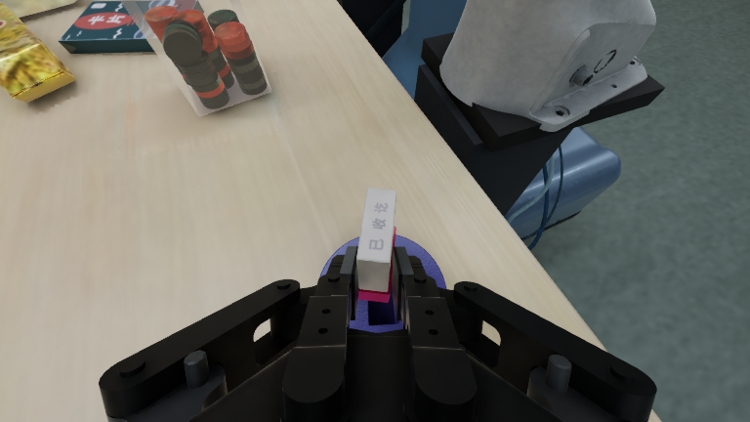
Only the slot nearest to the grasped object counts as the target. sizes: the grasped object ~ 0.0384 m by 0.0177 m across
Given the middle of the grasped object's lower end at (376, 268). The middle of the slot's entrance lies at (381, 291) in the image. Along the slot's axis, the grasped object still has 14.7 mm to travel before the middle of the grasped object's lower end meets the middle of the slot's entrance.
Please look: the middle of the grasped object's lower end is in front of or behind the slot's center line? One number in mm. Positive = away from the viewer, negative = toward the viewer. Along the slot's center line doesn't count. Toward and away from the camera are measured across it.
+9.9

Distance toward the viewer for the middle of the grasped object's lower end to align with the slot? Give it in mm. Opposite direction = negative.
+9.9

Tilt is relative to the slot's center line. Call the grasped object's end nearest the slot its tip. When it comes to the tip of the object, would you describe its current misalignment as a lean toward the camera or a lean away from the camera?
Away

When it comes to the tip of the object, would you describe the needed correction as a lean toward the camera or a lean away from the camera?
Toward

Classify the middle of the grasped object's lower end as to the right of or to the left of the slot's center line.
left

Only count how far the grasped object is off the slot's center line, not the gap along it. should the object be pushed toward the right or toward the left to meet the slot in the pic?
toward the right

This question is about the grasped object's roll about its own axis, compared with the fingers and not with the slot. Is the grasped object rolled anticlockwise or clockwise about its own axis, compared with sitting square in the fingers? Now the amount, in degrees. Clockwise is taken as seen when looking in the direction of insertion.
clockwise, 6°

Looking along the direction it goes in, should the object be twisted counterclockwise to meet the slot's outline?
Yes.

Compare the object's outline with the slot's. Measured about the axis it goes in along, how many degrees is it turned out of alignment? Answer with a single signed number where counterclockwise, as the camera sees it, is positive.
-10 degrees

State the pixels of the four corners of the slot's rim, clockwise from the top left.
(365, 262), (393, 261), (399, 323), (368, 325)

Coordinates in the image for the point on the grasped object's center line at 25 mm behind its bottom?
(377, 255)

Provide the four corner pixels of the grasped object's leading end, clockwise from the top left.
(366, 238), (394, 241), (388, 303), (357, 299)

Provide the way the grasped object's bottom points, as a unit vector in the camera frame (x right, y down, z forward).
[0.00, 0.47, 0.89]

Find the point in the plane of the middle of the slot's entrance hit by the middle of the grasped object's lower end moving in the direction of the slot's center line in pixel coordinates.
(376, 276)
